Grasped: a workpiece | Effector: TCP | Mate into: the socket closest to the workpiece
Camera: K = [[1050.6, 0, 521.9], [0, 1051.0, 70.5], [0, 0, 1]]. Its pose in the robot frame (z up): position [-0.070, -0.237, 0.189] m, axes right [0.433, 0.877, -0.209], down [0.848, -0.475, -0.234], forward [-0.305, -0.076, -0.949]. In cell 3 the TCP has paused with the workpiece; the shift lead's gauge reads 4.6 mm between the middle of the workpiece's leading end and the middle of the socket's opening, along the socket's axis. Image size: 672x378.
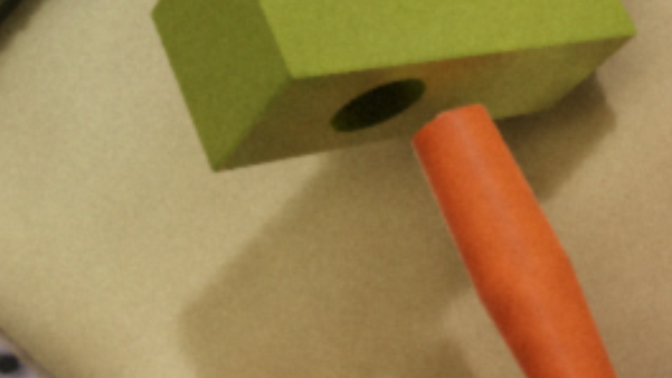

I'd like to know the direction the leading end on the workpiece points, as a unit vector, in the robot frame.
[-1.00, -0.01, 0.06]

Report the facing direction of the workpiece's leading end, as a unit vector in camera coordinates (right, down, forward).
[-0.45, -0.86, 0.25]

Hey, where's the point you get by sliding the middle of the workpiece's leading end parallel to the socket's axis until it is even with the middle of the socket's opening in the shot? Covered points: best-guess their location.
(428, 85)

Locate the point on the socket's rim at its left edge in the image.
(330, 128)

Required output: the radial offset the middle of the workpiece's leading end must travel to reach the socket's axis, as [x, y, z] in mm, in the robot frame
[0.0, -7.5, 2.8]

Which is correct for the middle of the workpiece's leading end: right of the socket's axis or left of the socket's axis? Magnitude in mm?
Right, 7.9 mm

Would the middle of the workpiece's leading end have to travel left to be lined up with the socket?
Yes

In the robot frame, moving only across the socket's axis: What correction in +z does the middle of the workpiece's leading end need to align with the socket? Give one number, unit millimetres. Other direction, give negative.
2.8

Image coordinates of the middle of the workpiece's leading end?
(441, 112)

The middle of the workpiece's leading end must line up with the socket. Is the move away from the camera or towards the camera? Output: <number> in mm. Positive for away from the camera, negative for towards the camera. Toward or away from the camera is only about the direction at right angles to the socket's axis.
-1.3

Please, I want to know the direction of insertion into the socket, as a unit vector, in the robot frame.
[-1.00, 0.00, 0.00]

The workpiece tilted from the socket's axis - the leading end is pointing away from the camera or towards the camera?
Towards

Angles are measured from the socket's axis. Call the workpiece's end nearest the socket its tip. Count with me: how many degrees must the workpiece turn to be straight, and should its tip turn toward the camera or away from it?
3 degrees, away from the camera.
